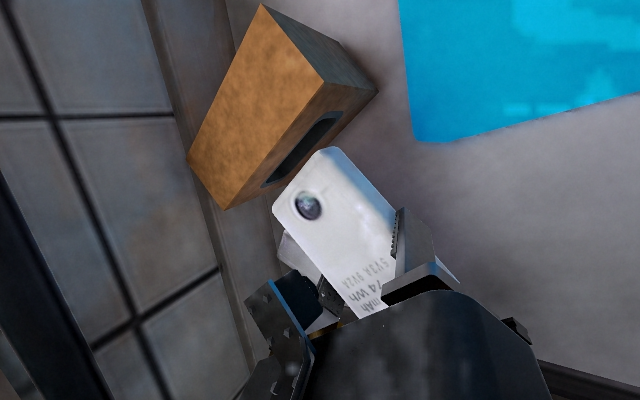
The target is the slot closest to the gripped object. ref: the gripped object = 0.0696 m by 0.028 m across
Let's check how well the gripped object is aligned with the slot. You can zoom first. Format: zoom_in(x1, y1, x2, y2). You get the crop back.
zoom_in(190, 50, 470, 330)
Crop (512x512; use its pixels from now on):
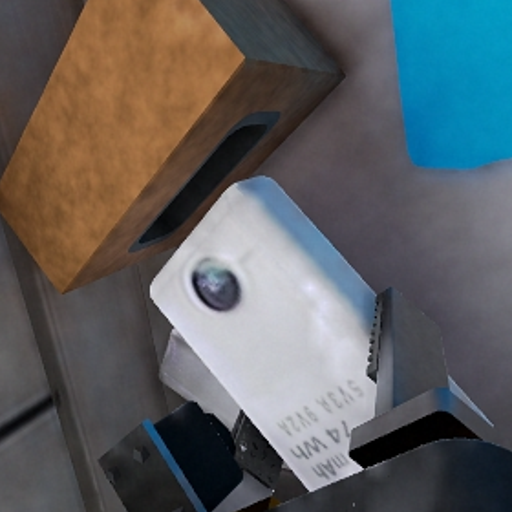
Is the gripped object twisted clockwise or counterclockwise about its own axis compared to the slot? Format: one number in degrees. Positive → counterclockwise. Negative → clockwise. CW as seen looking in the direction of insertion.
1
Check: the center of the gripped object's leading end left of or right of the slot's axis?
left
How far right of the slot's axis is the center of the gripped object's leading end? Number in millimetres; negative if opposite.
-11
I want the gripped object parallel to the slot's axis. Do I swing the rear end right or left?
left
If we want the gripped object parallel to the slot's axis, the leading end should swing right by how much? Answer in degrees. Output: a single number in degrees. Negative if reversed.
3
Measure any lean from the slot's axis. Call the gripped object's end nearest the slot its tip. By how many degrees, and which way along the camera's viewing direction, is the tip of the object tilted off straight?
2° away from the camera
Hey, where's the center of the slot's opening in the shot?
(199, 188)
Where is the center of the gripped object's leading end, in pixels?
(199, 232)
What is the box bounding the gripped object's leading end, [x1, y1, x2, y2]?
[145, 171, 260, 285]
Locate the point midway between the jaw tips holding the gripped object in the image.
(332, 361)
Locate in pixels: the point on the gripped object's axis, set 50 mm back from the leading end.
(282, 329)
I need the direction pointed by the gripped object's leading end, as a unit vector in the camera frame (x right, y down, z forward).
[-0.65, -0.76, 0.11]
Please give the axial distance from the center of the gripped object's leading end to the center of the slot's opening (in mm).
14 mm
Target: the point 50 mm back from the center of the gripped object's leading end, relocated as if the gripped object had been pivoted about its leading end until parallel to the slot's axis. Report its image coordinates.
(277, 333)
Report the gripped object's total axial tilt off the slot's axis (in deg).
4 degrees
